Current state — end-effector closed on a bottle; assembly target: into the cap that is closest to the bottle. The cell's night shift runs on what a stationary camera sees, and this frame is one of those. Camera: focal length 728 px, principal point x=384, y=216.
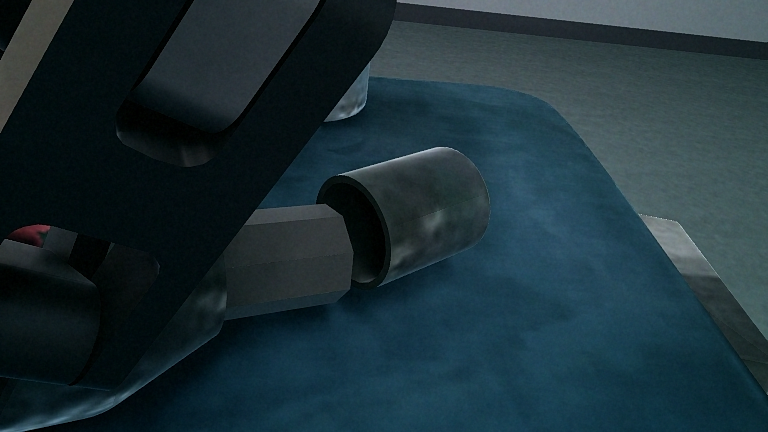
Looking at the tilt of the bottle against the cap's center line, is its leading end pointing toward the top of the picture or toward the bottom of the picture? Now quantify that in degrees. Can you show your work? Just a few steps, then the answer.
Leading end at x=330, y=253
20 mm back along its center line: x=246, y=263
If it were straight, that would be at x=255, y=280
The difference has a component of 18.9 px toward the top of the picture
At about 4.73 px/mm, that's 18.9 / 4.73 = 4.0 mm
Its rear end leans asin(4.0 / 20) = 12° that way, so its leading end points toward the bottom of the picture
Final answer: down, 12°
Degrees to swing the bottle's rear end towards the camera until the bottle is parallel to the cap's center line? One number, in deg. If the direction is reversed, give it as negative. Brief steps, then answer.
If it were straight, the bottle would be seen about 57° from end-on
It's seen about 64° from end-on
Its rear end leans 64 - 57 = 7° further from the camera, so its leading end points nearer to the camera
Final answer: 7
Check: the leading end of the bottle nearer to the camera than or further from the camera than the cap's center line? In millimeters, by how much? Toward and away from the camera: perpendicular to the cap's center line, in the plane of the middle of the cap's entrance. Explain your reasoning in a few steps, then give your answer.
Leading end at x=330, y=253, cap at x=351, y=233
Gap along the axis ≈ 5.5 mm
Pushed straight in, it lands at x=349, y=246
Its miss has a component of 5.7 px further from the camera
Scale that way ≈ 2.48 px/mm
Offset = 5.7 / 2.48 = 2.3 mm
Final answer: further, 2.3 mm
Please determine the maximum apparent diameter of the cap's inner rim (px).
104 px
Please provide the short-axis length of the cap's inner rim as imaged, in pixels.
59 px
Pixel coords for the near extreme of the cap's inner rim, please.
x=380, y=222
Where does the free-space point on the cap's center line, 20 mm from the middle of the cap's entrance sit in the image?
x=278, y=258
